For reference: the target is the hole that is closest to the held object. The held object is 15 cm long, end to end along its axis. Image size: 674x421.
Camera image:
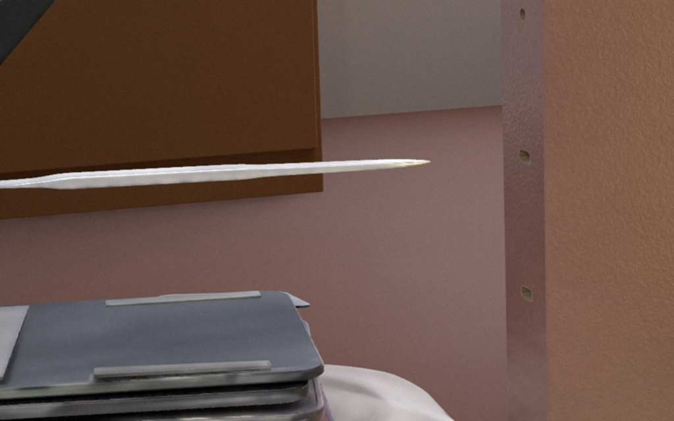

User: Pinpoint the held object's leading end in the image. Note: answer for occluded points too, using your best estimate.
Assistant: (430, 161)
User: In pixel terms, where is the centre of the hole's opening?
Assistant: (524, 156)
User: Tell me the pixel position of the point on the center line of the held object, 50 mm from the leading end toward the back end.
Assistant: (249, 171)
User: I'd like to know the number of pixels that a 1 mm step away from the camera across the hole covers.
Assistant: 1.6
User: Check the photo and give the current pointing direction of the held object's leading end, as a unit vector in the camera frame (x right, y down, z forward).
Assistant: [0.93, -0.06, 0.36]
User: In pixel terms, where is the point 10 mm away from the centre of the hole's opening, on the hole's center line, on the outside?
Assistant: (490, 160)
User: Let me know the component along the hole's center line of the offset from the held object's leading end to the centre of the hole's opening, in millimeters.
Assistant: 26.2 mm
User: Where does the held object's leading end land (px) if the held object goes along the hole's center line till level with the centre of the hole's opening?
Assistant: (520, 151)
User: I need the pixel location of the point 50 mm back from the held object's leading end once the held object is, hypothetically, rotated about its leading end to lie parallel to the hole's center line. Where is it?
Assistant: (247, 182)
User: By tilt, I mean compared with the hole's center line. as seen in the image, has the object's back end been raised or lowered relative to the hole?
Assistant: it's been raised.
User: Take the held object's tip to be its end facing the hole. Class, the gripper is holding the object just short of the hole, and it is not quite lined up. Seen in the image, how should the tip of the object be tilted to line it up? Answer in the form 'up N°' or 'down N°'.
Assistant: up 3°
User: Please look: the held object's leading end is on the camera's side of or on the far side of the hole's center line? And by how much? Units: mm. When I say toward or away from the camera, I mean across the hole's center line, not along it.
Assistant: far side, 2.3 mm
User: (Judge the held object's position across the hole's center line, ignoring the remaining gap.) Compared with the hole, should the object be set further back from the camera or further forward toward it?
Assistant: Further forward
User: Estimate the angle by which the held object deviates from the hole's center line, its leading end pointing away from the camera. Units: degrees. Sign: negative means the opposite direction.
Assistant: 3
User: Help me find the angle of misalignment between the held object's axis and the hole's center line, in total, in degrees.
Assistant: 4°
